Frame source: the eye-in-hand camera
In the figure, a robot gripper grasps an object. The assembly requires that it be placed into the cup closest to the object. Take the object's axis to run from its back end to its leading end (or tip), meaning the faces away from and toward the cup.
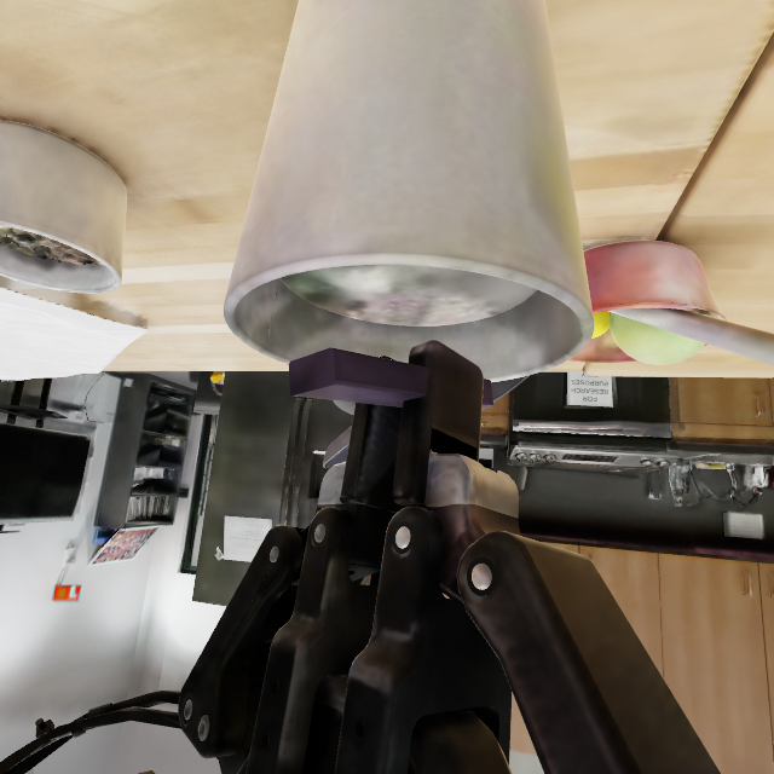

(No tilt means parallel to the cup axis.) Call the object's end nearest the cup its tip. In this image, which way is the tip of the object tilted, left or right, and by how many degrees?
Left, 7 degrees
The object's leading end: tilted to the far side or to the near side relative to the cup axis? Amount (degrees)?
near side, 1°
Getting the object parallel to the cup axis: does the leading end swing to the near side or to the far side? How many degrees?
far side, 1°
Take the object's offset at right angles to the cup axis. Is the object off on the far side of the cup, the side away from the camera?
No
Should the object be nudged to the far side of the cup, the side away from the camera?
Yes
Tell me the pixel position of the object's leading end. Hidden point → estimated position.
(402, 371)
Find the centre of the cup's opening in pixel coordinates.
(405, 341)
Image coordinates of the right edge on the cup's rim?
(572, 351)
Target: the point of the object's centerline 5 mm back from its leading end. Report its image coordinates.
(404, 392)
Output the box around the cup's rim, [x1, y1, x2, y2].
[237, 265, 581, 380]
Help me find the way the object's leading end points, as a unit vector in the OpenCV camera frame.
[-0.06, -0.98, 0.19]
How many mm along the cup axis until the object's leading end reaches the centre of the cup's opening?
15 mm
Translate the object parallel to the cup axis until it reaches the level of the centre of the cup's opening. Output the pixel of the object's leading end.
(406, 310)
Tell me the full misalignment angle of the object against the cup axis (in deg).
7°
